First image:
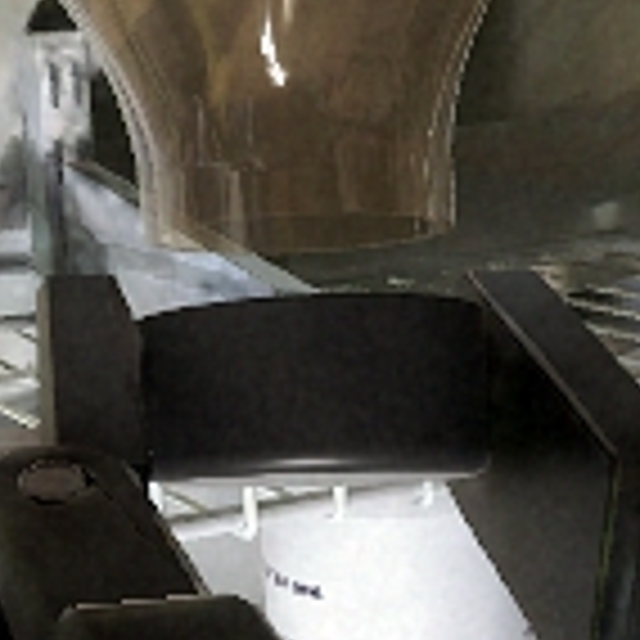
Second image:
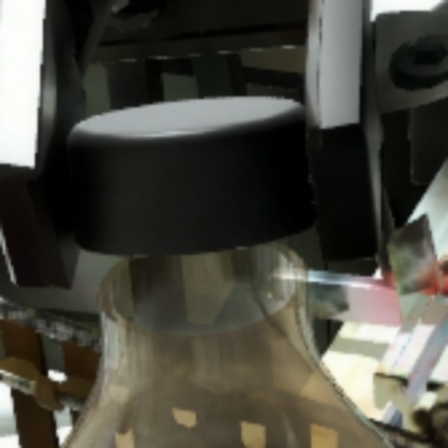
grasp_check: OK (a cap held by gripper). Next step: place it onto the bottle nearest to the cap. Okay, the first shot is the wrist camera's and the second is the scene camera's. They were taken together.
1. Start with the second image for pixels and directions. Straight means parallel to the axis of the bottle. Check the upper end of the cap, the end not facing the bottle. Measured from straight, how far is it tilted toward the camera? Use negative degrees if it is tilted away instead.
-18°
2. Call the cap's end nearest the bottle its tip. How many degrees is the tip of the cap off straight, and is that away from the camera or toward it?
18°, toward the camera
